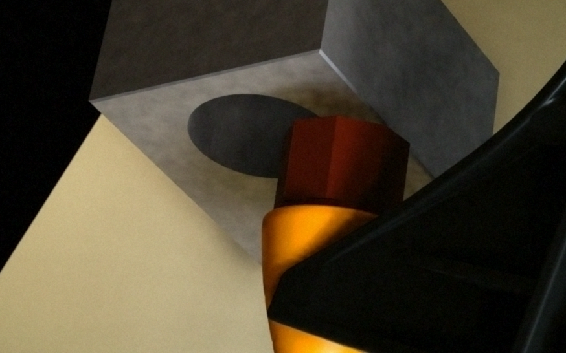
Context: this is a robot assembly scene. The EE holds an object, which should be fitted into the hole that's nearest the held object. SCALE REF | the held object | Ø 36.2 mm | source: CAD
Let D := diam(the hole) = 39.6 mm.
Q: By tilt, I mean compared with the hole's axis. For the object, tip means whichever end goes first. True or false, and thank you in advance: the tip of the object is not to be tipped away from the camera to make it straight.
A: False
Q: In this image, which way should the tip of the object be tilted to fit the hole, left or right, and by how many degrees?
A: Right, 2.2 degrees
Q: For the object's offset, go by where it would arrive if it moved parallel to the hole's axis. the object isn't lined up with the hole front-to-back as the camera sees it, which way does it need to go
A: back, away from the camera
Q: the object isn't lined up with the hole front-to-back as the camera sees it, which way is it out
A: forward, toward the camera
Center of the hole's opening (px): (262, 137)
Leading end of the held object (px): (347, 137)
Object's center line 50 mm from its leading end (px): (323, 331)
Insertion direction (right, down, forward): [0.16, -0.83, 0.53]
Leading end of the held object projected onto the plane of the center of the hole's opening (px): (352, 103)
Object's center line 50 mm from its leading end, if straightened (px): (319, 312)
